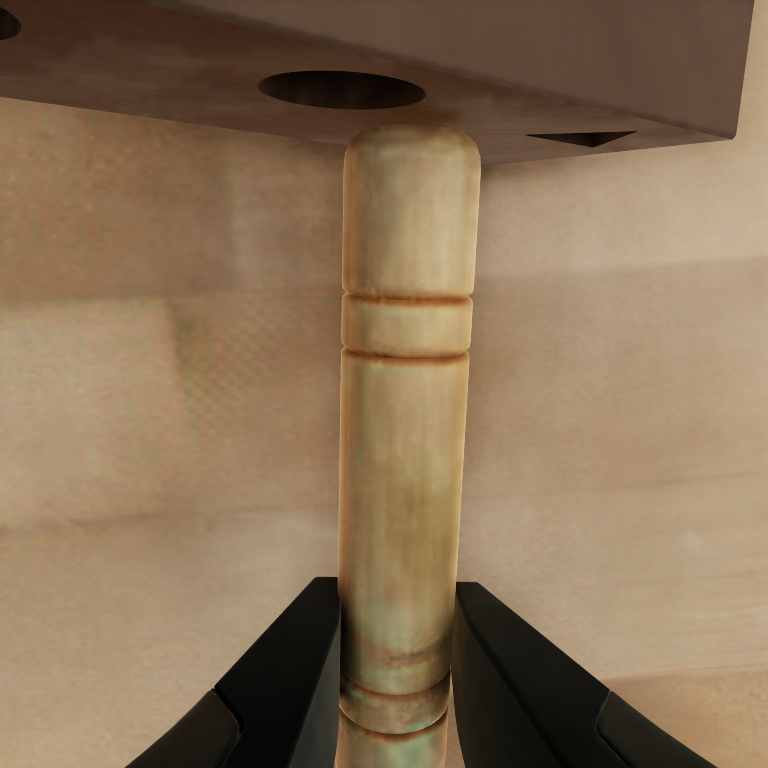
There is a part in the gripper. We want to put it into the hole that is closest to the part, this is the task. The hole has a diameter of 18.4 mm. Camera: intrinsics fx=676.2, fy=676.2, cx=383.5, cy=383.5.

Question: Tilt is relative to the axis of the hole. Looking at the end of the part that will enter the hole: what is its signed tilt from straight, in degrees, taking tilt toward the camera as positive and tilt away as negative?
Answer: 2°
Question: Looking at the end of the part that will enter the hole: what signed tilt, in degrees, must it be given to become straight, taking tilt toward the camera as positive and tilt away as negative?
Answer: -2°
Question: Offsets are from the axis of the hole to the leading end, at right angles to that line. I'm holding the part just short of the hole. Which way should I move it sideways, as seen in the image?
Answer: Left.
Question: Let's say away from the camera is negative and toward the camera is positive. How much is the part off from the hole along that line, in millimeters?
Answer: -10 mm
